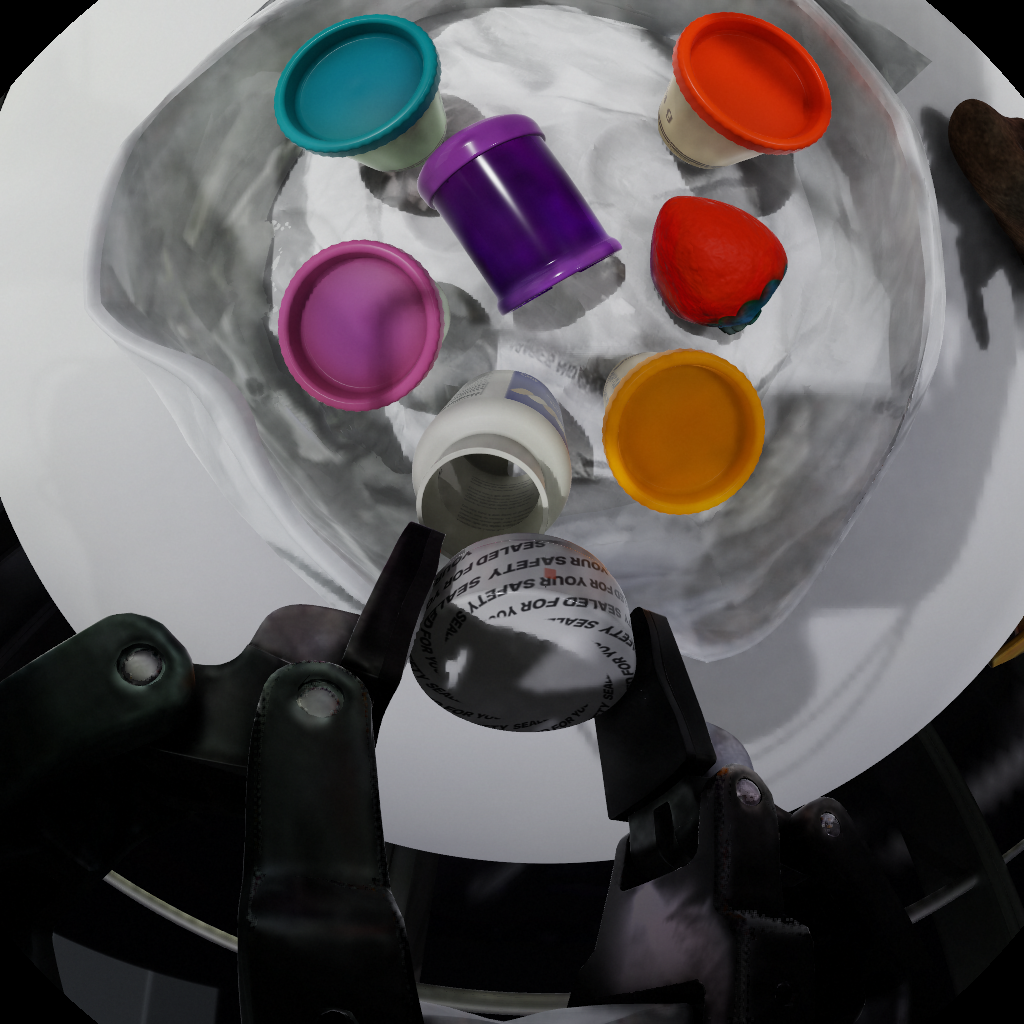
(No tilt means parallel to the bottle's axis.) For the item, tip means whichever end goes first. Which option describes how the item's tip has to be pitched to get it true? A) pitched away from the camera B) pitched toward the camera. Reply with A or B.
A
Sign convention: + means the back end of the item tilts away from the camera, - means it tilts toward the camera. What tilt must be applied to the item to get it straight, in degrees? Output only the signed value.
-5.1
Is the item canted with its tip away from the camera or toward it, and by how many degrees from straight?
Tip toward the camera, 5.1°
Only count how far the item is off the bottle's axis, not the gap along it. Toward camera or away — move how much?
6.2 mm toward the camera.
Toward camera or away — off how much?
6.2 mm away from the camera.
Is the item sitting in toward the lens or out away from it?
out
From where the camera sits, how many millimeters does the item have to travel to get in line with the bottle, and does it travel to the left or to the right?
12.5 mm, to the left
